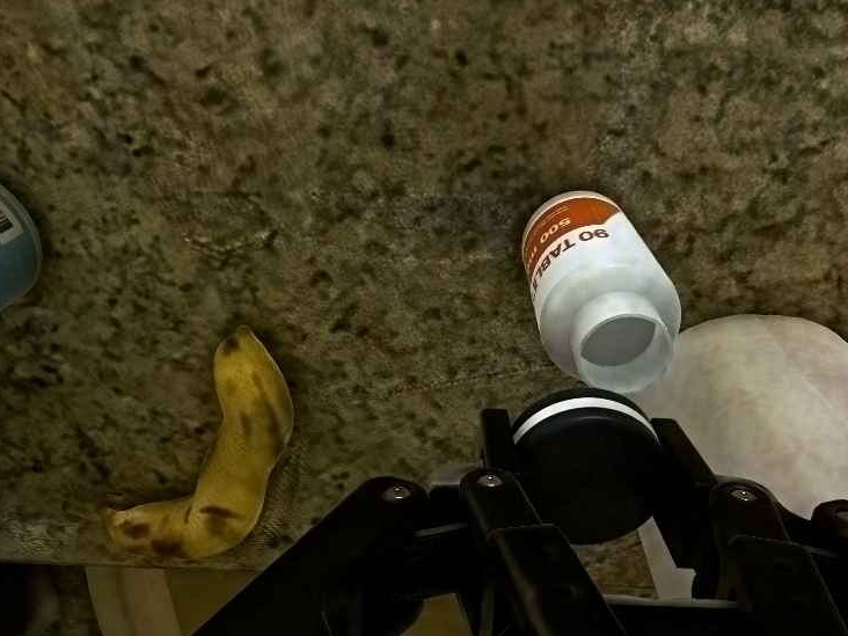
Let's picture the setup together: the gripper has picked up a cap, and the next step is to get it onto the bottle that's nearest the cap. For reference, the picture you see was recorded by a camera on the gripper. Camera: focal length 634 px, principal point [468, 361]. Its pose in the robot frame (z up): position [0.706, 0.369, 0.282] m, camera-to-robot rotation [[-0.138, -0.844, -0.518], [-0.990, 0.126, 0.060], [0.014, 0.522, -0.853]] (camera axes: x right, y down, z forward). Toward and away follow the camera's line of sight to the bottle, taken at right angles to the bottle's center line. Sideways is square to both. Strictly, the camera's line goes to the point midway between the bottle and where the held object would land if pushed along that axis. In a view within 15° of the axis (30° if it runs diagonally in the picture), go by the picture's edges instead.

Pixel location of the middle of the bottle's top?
[624, 356]
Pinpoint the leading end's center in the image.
[579, 451]
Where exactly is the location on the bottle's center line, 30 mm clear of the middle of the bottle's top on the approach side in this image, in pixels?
[648, 410]
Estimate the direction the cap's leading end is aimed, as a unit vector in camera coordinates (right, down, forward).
[0.01, -0.46, 0.89]
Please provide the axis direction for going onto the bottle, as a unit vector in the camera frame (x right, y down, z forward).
[-0.01, -0.52, 0.85]
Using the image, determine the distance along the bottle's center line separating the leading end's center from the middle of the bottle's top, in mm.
48
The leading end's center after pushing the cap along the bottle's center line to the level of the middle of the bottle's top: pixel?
[555, 358]
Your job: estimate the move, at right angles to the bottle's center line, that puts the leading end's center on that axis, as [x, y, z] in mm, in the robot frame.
[-2.7, -22.6, 0.0]
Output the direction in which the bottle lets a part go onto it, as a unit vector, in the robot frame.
[0.00, 0.00, -1.00]
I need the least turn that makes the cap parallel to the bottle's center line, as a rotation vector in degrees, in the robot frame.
[1, -4, 0]
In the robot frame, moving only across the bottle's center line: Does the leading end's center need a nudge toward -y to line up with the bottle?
Yes
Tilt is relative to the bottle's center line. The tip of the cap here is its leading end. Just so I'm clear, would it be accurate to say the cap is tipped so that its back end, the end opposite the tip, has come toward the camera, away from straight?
Yes
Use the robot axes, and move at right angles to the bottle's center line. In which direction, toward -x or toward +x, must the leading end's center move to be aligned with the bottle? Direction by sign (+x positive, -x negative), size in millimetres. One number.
-3
